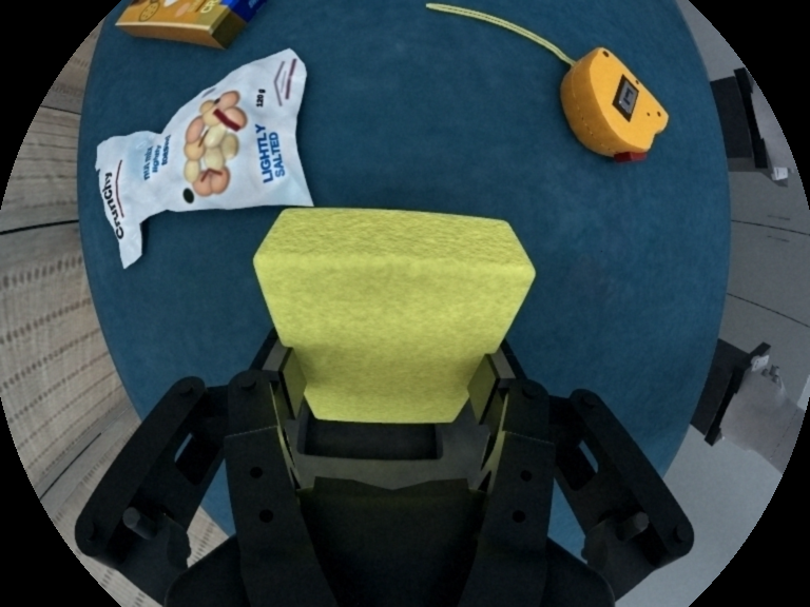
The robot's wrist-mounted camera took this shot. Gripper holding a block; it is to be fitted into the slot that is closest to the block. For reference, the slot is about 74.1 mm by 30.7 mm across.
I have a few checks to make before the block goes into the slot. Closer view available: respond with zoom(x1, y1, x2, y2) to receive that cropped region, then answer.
zoom(130, 110, 530, 510)
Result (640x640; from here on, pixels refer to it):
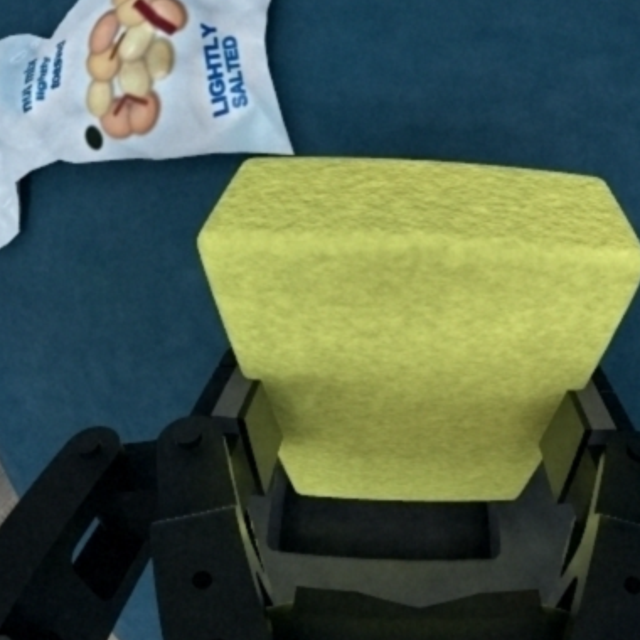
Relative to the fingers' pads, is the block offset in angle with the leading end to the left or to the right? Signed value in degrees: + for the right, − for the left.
-0.1
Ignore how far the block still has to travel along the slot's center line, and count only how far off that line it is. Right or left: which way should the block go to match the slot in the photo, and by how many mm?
Left, 7.4 mm
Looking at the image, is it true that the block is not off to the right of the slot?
No
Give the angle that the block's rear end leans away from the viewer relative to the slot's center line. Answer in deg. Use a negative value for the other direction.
2.3
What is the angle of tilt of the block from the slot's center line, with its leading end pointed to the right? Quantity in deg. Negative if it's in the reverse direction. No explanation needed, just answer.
0.1
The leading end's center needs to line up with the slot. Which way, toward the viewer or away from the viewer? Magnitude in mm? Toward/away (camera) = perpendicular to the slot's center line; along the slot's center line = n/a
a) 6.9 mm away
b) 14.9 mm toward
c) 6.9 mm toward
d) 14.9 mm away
b
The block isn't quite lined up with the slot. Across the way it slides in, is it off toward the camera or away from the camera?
away
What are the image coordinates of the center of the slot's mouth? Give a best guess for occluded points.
[383, 513]
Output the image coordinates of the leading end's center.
[407, 464]
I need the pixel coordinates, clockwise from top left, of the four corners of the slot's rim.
[277, 462], [494, 471], [501, 558], [265, 549]
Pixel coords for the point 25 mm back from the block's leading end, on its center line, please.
[410, 427]
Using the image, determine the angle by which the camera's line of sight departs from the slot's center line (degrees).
16.2
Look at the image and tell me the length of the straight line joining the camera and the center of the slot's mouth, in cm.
15.1 cm
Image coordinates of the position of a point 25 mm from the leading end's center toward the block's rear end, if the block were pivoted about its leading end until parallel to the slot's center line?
[410, 430]
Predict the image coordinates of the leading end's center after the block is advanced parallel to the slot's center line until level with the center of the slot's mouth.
[407, 472]
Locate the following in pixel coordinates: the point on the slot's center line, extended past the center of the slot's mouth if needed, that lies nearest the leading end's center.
[383, 507]
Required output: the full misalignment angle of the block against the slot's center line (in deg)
2.3
